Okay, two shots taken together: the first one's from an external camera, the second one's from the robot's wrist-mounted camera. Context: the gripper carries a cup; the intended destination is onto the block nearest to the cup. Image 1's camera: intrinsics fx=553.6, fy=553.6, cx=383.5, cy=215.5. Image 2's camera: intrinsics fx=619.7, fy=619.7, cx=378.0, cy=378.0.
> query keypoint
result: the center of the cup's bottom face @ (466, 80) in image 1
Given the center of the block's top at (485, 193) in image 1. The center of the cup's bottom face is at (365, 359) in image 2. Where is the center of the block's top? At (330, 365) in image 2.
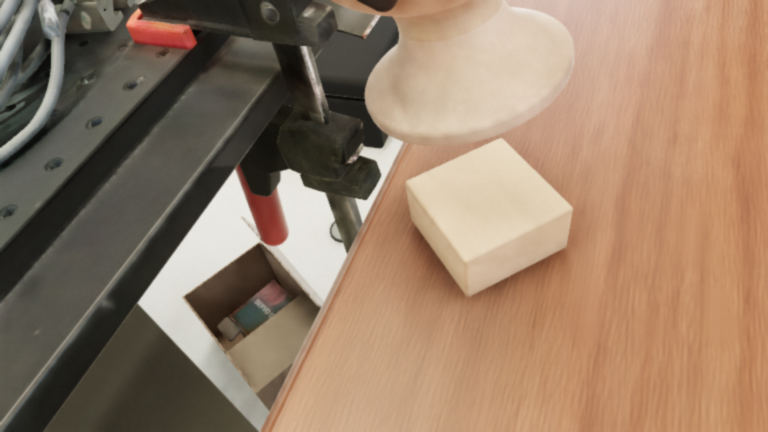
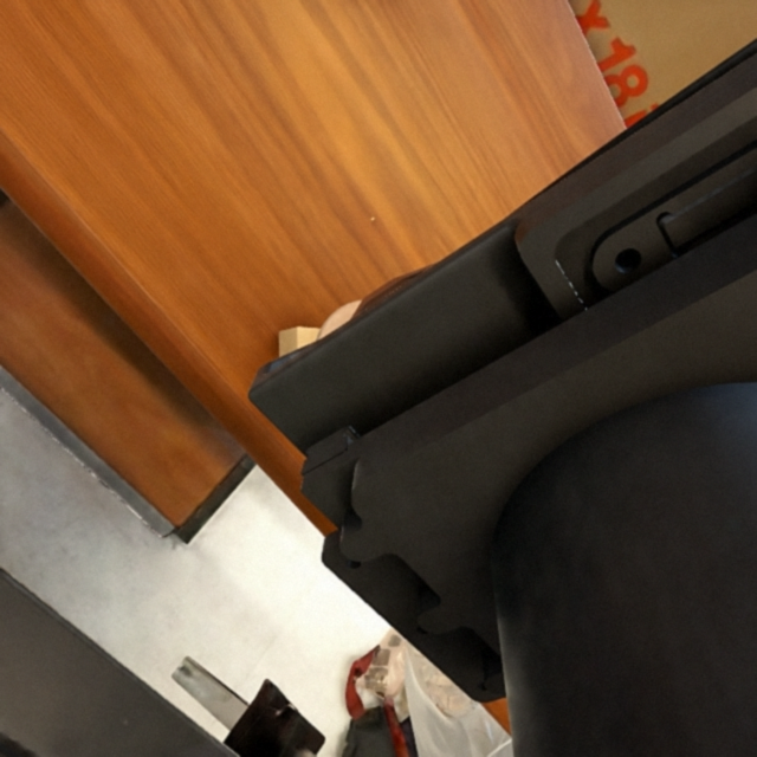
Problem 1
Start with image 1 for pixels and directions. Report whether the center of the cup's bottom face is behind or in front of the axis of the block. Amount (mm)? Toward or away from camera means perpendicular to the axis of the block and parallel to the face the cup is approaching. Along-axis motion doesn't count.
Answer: behind, 4.0 mm
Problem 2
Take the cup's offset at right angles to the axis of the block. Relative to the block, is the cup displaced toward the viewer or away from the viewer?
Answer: Away from the viewer
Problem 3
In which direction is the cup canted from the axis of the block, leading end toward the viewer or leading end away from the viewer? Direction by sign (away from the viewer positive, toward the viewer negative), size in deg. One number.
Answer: -3
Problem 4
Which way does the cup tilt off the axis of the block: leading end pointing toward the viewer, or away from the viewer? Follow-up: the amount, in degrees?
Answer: toward, 3°
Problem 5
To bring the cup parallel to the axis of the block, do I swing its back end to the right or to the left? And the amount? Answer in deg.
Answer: right, 11°
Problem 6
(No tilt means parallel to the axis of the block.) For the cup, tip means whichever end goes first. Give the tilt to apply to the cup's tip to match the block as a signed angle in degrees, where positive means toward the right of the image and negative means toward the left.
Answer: -11°
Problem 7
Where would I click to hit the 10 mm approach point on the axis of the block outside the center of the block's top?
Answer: (484, 163)
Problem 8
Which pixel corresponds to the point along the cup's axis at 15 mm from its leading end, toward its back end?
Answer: (449, 12)
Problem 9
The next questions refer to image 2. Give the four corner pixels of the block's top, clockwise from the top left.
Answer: (297, 325), (359, 330), (361, 401), (298, 402)
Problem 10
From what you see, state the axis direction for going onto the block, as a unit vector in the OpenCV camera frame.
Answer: [-0.62, 0.07, 0.78]
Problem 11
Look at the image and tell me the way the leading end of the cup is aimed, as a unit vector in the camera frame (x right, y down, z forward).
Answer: [-0.50, -0.07, 0.86]
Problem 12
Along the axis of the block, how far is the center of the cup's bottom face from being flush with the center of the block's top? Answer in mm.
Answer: 29.7 mm
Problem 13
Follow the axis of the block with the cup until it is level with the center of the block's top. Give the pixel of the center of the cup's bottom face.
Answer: (319, 366)
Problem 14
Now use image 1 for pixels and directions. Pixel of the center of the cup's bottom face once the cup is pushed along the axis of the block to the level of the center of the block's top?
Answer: (470, 181)
